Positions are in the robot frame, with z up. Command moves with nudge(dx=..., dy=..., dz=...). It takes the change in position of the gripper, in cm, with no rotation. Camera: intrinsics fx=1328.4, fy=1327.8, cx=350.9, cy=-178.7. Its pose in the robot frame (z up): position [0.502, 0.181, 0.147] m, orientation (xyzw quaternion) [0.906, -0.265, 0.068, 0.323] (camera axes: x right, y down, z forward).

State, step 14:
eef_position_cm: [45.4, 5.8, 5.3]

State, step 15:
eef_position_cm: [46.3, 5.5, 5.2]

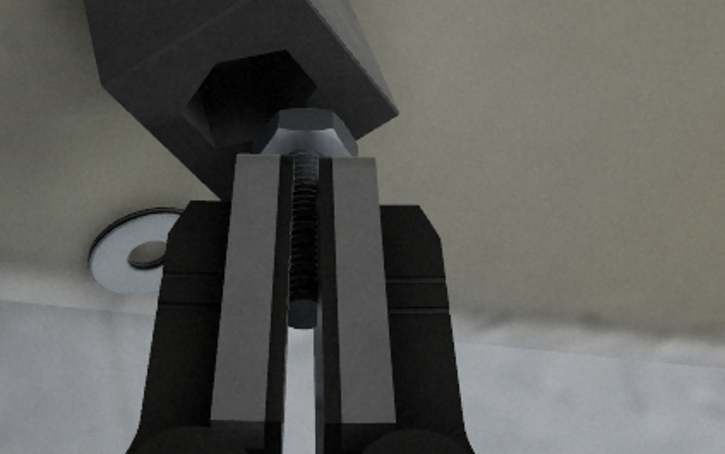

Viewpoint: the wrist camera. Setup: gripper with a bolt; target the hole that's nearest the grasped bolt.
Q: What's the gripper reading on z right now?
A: 5.2

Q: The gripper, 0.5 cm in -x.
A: nudge(dx=-0.5, dy=0.0, dz=0.0)

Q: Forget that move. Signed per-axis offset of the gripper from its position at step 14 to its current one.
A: [0.9, -0.3, -0.1]
